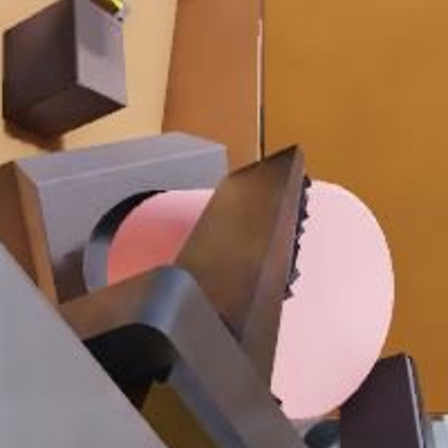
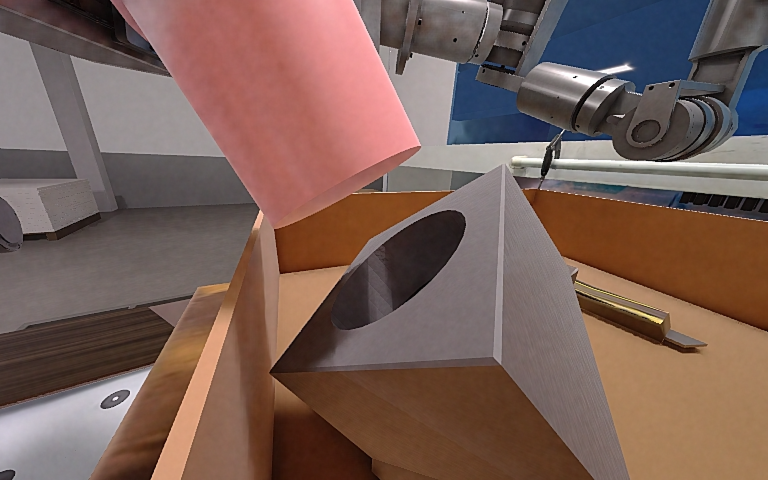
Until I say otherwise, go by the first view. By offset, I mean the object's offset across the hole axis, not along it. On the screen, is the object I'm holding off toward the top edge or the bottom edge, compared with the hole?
top
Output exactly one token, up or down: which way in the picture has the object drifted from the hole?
up
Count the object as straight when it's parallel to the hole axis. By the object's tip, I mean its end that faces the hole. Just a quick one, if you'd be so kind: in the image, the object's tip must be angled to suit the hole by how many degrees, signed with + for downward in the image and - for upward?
-11°
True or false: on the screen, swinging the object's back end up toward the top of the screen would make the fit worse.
True
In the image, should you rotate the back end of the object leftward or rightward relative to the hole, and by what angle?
Leftward, 4°
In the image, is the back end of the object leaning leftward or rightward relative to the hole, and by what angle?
Rightward, 4°
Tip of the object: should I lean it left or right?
Right.
